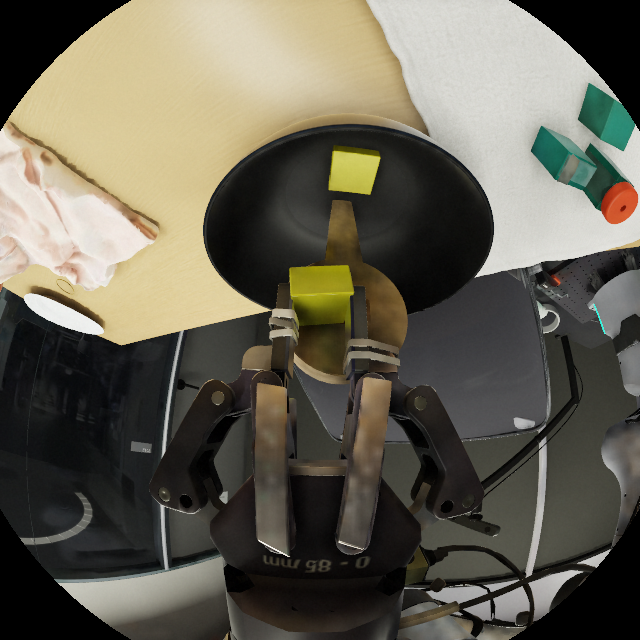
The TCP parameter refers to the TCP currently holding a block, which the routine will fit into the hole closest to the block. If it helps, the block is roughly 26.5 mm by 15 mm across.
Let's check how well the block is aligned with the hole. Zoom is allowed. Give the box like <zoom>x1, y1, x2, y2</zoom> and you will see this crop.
<zoom>230, 230, 410, 410</zoom>
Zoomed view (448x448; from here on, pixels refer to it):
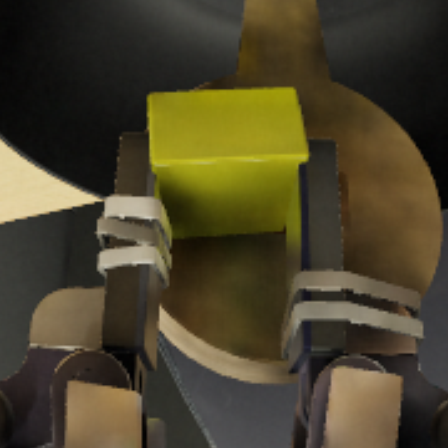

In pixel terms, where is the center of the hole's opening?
(288, 200)

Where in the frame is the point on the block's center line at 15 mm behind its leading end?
(221, 167)

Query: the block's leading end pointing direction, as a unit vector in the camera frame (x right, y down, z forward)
[-0.07, 0.44, 0.90]

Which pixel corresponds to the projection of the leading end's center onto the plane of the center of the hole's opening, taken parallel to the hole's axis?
(216, 208)

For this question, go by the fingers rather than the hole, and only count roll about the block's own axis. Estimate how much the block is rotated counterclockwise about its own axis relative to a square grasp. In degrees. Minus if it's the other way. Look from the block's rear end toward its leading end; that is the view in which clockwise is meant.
7

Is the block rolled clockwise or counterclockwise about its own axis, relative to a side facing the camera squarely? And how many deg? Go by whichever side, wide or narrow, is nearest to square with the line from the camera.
12 degrees counterclockwise

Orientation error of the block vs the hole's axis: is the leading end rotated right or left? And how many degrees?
1 degree right

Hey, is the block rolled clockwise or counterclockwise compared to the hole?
Counterclockwise

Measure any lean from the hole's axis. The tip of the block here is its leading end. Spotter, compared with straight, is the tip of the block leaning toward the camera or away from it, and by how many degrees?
Toward the camera, 2°

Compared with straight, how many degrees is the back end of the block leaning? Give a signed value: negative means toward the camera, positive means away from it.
+2°

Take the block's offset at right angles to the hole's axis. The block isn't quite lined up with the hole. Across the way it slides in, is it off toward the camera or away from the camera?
toward

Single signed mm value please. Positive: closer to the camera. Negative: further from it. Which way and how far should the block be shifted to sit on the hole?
-6.1
